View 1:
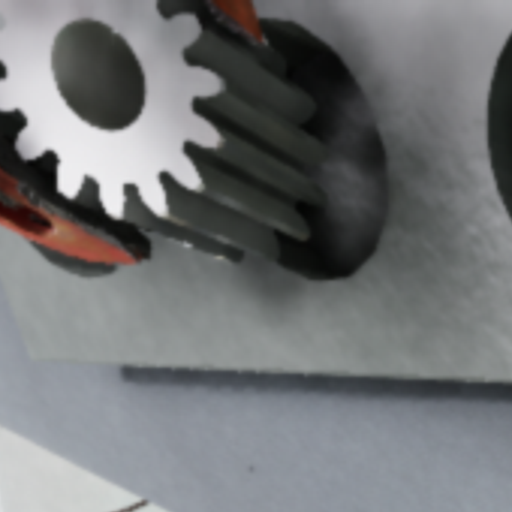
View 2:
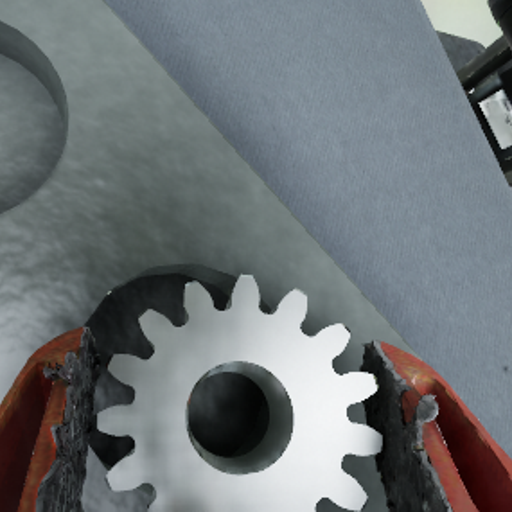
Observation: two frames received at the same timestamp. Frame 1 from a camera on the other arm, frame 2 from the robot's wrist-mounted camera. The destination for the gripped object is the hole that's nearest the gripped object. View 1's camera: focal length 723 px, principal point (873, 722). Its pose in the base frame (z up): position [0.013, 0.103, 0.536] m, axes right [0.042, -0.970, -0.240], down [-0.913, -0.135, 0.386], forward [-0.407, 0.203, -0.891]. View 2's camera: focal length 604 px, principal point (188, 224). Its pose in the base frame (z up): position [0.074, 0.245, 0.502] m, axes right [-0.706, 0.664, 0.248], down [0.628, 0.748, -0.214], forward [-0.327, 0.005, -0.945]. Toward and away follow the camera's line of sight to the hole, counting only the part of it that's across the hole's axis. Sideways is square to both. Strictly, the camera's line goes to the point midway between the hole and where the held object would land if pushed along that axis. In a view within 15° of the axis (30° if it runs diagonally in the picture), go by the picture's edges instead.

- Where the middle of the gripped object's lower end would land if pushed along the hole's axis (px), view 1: (262, 157)
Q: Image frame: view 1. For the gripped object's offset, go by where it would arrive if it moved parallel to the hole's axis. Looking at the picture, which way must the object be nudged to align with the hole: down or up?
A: Up
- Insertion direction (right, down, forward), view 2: [-0.25, 0.21, 0.94]
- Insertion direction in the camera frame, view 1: [0.24, -0.39, 0.89]
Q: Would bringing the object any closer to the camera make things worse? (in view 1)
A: No
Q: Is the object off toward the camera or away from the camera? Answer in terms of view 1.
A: away from the camera
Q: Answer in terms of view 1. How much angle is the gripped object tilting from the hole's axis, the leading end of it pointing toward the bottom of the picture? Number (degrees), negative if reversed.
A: 10
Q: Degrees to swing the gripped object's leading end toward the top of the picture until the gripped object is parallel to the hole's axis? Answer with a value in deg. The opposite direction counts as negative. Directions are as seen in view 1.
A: 10
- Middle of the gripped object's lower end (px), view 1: (227, 146)
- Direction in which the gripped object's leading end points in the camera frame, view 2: [0.00, 0.28, 0.96]
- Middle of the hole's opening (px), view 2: (187, 376)
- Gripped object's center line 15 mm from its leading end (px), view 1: (155, 107)
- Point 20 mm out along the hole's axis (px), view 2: (216, 379)
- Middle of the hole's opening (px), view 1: (296, 157)
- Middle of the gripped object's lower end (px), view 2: (228, 413)
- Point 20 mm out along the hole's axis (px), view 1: (194, 124)
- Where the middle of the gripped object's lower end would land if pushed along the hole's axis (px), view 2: (217, 410)
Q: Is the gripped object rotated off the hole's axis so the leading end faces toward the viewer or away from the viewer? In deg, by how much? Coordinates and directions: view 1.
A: 10° away
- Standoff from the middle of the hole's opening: 7.2 mm
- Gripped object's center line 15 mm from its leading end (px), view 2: (234, 415)
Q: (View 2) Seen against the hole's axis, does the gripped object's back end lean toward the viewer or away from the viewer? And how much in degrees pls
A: 15° toward
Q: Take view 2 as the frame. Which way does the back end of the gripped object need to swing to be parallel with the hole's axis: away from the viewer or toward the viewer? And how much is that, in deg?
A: 15° away
